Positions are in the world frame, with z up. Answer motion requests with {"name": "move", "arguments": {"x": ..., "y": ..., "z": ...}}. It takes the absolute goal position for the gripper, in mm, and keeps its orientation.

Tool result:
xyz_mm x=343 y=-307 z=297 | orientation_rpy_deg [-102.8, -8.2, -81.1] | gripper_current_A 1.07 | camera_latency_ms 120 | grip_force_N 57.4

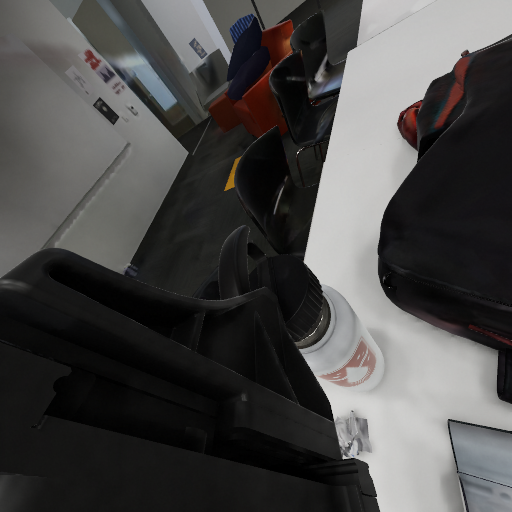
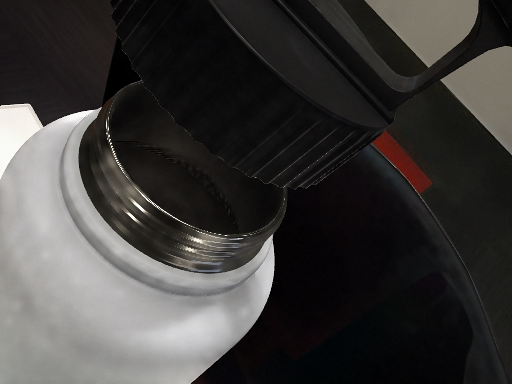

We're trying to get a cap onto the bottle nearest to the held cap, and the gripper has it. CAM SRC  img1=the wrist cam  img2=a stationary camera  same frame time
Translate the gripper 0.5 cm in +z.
{"name": "move", "arguments": {"x": 343, "y": -307, "z": 302}}
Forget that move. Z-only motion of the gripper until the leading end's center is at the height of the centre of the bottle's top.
{"name": "move", "arguments": {"x": 343, "y": -307, "z": 270}}
